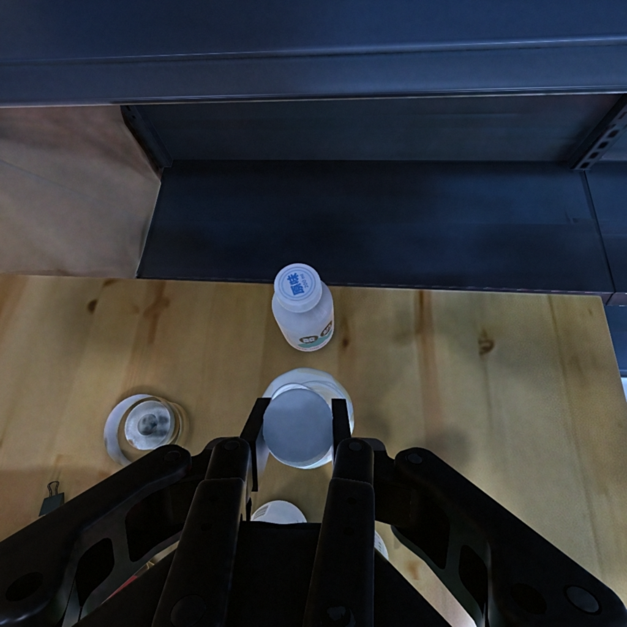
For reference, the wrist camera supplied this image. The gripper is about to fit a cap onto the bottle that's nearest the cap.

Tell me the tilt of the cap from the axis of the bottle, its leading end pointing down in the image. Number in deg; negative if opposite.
9

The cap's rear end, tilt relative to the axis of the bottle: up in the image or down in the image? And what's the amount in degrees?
9° up

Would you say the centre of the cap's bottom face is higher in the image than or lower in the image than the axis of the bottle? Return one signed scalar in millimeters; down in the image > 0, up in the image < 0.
11

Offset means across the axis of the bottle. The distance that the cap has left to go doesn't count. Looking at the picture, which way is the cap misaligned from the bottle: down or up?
Down

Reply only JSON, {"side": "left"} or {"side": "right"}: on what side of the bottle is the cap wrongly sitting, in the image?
{"side": "right"}

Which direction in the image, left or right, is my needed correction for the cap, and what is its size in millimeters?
Left, 6 mm
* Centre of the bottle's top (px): (292, 407)
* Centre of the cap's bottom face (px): (300, 429)
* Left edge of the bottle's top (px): (268, 407)
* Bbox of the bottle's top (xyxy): [268, 382, 317, 433]
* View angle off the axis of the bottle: 9°
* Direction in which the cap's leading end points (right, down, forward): [0.06, 0.49, 0.87]
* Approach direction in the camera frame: [0.07, 0.34, 0.94]
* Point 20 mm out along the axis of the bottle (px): (287, 403)

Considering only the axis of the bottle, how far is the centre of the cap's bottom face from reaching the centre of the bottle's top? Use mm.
Can't tell exactly from nearly end-on: roughly 7 to 26 mm. A side view would help.
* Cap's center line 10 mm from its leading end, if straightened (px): (298, 429)
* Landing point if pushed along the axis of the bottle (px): (304, 430)
